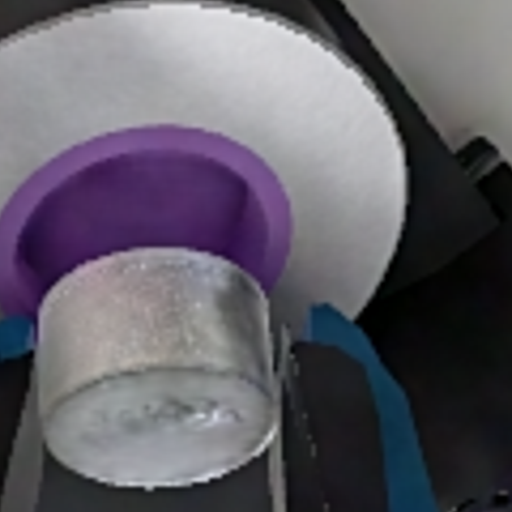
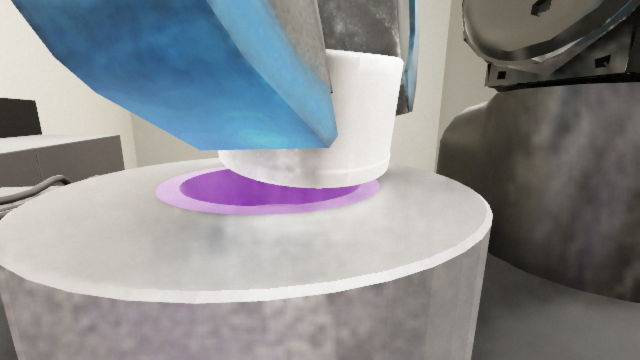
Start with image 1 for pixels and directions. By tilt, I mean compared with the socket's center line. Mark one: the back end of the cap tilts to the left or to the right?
left

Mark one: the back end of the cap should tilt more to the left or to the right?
right

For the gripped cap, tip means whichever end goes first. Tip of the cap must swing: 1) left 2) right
1

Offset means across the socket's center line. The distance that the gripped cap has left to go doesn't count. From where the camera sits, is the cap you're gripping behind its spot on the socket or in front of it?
Behind

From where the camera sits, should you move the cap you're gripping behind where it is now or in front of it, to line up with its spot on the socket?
In front

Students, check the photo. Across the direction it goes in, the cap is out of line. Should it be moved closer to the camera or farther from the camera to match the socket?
Closer

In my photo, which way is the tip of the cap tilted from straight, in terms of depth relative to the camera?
Toward the camera
